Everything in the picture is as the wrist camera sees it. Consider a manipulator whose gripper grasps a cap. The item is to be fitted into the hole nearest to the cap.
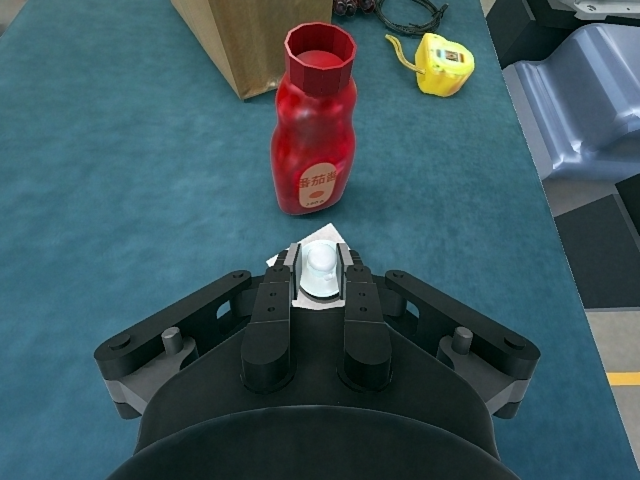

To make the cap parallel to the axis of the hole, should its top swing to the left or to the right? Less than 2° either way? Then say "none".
Right
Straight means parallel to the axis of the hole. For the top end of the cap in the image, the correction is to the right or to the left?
right
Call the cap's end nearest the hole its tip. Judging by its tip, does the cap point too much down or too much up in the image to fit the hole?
down
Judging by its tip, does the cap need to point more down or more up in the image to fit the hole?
up
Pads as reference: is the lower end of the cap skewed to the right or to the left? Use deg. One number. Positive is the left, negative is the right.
-1
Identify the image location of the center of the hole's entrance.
(324, 273)
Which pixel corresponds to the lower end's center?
(322, 270)
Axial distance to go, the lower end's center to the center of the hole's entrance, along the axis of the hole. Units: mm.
Hard to tell from nearly end-on: roughly 2 to 22 mm. A look from the side would help.
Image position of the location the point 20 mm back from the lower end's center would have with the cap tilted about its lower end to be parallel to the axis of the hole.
(325, 264)
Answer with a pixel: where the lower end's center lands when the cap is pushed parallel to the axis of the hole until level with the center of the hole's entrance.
(321, 273)
